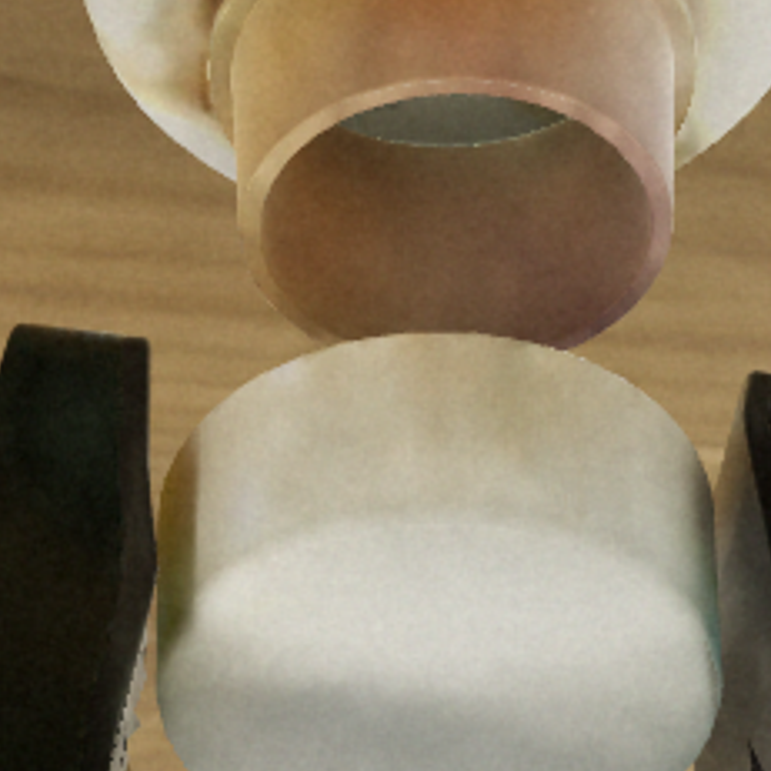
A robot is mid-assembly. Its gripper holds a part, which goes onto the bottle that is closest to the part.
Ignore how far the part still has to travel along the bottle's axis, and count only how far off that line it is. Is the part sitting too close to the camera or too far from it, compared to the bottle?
Too far

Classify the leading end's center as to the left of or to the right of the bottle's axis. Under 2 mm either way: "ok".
ok

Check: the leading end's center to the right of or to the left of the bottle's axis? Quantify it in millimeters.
1.4 mm left

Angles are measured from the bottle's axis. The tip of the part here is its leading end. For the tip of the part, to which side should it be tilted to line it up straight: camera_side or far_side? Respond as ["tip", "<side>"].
["tip", "camera_side"]

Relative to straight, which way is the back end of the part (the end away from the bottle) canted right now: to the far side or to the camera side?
Camera side

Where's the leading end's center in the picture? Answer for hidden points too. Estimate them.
(434, 517)

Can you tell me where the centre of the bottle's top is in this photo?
(454, 235)

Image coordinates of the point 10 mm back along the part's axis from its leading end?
(438, 682)

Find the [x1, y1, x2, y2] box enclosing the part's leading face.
[160, 324, 712, 686]

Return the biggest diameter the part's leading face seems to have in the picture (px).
552

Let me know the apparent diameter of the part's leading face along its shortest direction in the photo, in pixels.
361

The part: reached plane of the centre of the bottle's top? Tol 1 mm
No

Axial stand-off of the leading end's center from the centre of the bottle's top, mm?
13.8 mm

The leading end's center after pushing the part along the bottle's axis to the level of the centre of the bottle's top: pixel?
(430, 308)
